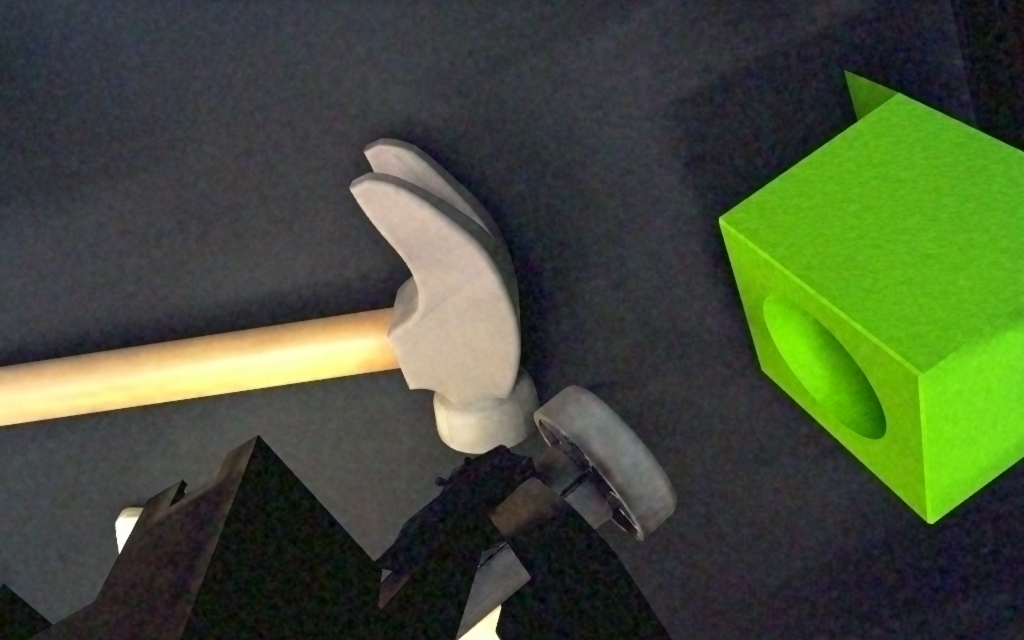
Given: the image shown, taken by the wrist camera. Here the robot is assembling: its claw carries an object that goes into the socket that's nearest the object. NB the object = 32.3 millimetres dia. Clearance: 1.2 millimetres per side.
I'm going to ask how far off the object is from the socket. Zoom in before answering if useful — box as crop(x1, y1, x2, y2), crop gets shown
crop(424, 40, 1024, 640)
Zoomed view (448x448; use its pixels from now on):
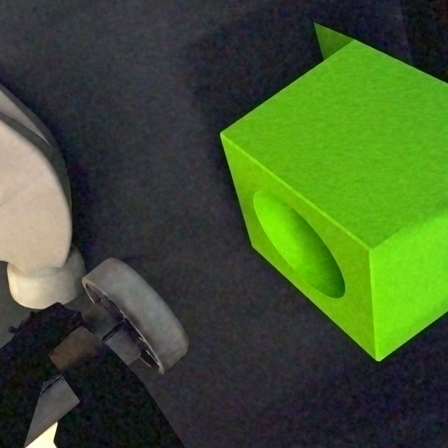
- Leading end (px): [149, 301]
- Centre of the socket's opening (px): [296, 244]
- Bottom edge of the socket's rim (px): [339, 298]
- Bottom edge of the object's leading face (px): [190, 348]
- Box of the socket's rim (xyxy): [253, 190, 345, 297]
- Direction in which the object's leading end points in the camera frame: [0.76, -0.61, 0.20]
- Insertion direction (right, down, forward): [0.82, -0.57, 0.06]
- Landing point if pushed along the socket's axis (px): [272, 214]
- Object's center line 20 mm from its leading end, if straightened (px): [87, 345]
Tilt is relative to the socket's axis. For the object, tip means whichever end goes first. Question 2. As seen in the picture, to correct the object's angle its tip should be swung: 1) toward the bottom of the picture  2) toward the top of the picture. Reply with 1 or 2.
1
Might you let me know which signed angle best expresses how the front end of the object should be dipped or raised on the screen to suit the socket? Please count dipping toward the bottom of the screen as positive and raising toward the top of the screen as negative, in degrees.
+6°
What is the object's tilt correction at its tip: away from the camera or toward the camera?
The tip needs 7° toward the camera.
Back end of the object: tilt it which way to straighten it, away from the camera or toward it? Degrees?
Away from the camera, 7°
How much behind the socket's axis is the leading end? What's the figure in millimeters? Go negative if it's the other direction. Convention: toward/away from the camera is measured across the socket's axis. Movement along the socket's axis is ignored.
0.3
